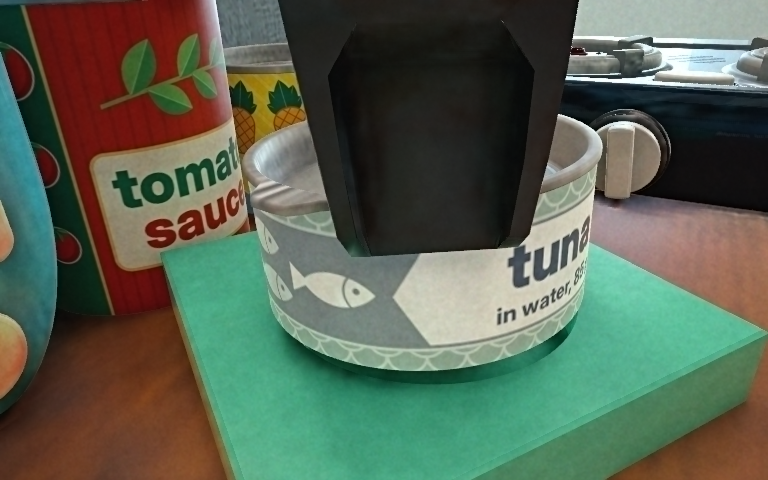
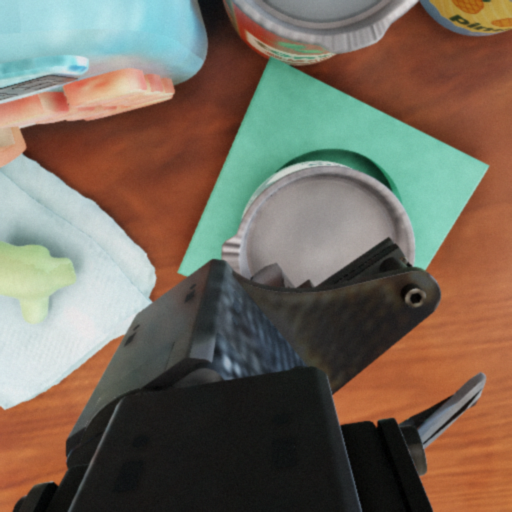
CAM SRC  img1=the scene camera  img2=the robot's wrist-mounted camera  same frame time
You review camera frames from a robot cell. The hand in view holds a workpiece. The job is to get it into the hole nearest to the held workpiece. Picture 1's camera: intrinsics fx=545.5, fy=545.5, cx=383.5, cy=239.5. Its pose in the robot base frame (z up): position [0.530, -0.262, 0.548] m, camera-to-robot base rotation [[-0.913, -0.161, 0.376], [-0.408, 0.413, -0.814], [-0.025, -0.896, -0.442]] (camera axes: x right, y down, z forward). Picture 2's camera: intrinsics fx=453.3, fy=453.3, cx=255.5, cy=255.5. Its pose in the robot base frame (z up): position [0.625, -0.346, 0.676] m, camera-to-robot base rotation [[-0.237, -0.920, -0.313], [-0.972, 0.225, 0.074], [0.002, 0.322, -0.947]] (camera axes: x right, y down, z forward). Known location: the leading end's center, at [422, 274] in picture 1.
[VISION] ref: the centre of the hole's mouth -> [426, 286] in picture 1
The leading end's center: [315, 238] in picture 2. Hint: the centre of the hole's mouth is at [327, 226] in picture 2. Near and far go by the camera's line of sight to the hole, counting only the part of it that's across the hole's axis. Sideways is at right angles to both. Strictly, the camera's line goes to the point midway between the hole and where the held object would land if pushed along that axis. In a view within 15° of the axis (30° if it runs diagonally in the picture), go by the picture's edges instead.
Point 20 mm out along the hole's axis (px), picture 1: [427, 207]
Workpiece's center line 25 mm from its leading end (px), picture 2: [322, 254]
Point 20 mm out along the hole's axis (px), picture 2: [335, 239]
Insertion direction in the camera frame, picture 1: [0.02, 0.90, 0.44]
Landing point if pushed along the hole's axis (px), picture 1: [422, 303]
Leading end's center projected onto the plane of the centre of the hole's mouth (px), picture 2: [312, 233]
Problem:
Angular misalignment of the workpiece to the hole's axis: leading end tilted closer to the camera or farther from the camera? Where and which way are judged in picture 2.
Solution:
Farther
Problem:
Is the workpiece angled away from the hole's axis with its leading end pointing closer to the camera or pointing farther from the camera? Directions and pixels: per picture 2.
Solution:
Farther
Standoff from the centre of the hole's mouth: 7.5 mm
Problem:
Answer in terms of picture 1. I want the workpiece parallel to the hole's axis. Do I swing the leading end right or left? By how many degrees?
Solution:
Left, 2°
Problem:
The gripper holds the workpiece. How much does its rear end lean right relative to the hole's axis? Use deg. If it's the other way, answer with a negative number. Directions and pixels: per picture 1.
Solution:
-2
